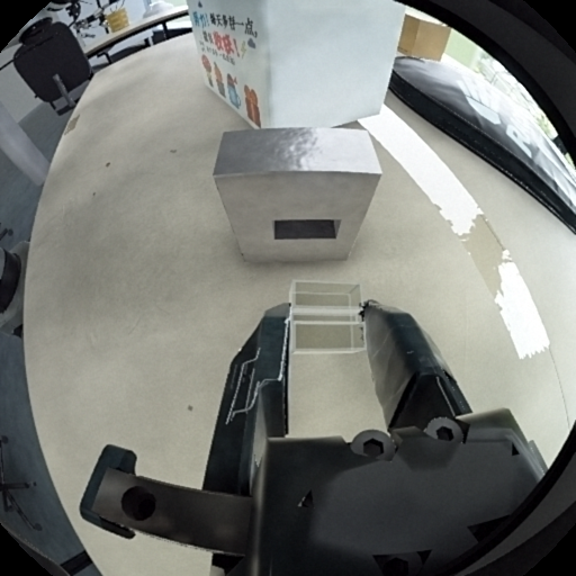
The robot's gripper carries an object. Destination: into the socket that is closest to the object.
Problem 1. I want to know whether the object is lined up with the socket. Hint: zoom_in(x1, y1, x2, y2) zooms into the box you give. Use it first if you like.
zoom_in(210, 180, 430, 400)
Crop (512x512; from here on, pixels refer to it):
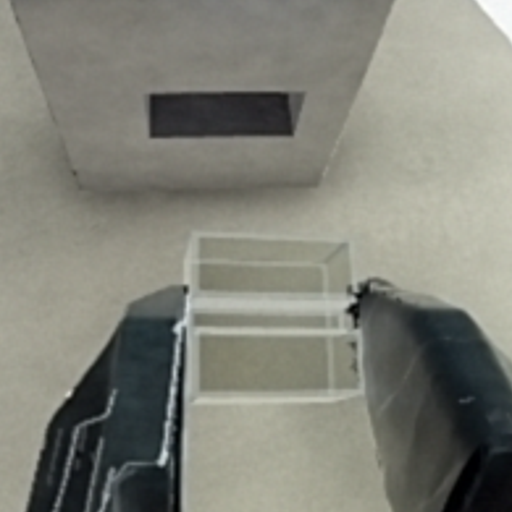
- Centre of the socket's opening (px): (223, 115)
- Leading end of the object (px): (265, 248)
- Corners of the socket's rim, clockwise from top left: (143, 93), (306, 92), (293, 136), (148, 138)
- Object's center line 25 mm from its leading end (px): (270, 384)
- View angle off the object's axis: 71 degrees
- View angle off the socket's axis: 57 degrees
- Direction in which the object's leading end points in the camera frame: [0.00, -0.95, 0.32]
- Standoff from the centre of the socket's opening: 26.7 mm
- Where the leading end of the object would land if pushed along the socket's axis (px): (256, 124)
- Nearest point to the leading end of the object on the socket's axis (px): (229, 242)
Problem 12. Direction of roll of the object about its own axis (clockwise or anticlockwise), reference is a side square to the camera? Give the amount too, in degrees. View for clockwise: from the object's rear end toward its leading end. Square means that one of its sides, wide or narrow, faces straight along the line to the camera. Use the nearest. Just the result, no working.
Clockwise, 14 degrees
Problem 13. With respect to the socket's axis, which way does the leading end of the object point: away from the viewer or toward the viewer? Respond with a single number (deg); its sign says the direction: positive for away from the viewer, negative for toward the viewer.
-1
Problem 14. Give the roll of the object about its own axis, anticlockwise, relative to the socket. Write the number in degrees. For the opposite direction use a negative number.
-6
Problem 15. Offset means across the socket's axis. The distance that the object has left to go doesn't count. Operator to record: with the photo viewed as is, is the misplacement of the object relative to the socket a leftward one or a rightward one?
Rightward
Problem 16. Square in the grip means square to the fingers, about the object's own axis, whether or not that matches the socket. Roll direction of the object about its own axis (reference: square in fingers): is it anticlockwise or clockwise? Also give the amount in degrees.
Clockwise, 6 degrees
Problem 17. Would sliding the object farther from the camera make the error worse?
Yes
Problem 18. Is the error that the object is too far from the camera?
Yes
